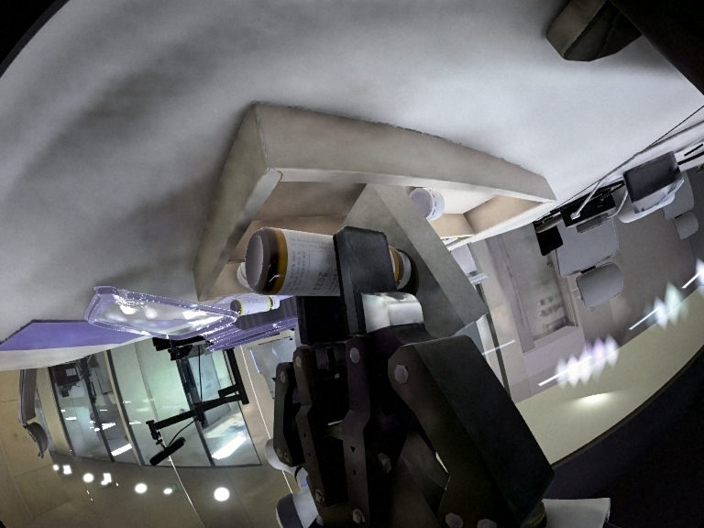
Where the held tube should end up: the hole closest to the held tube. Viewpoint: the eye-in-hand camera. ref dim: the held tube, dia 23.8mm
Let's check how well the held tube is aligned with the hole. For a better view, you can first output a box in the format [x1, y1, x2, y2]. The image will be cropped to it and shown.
[130, 140, 450, 460]
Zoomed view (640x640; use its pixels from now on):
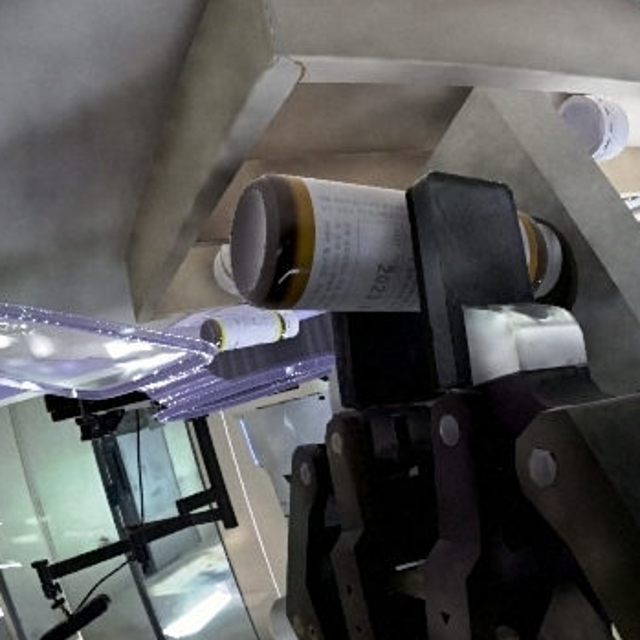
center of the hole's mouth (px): (533, 273)
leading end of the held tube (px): (533, 260)
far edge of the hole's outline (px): (501, 280)
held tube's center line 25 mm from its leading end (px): (453, 254)
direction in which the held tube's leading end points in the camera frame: [0.78, 0.06, 0.62]
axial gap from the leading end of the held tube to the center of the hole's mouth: 5.4 mm
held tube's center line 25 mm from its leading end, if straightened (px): (453, 276)
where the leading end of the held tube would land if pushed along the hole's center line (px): (548, 257)
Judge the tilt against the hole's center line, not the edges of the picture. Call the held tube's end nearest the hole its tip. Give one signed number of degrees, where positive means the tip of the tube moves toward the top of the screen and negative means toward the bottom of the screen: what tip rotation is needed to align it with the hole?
11
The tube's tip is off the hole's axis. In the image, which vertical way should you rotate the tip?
Up
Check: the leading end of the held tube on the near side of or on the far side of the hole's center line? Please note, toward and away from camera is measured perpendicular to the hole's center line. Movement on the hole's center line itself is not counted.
near side
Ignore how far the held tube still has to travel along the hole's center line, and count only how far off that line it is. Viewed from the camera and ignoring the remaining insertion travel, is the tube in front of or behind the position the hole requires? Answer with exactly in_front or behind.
in_front
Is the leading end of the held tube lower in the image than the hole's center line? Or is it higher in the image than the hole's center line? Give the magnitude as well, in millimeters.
3.2 mm higher
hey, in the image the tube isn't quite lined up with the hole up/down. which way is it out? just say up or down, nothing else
up
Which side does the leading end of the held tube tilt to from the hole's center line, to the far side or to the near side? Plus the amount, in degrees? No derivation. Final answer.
2° to the far side
